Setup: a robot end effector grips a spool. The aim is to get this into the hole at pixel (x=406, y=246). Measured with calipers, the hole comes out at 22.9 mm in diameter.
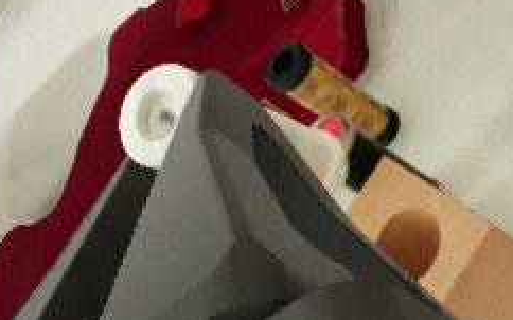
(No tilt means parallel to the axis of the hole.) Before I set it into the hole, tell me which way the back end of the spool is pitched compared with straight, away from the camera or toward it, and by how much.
Toward the camera by 20.7°
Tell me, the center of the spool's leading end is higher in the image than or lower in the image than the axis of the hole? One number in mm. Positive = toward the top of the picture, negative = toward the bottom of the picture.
7
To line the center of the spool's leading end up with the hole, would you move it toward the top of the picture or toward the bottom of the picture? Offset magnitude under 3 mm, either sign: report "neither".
Down
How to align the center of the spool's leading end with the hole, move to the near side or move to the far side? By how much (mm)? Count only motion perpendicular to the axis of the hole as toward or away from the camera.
Near side, 11 mm
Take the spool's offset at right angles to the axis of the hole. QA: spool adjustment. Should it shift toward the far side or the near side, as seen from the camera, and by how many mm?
Near side, 11 mm
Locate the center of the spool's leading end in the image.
x=316, y=168
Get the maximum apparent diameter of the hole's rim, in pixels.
84 px
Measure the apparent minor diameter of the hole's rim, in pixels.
61 px
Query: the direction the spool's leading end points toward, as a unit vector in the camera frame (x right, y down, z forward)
[0.42, 0.21, 0.88]
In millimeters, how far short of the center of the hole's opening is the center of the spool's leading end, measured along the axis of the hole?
32 mm
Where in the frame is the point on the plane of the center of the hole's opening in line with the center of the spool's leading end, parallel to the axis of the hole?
x=393, y=212
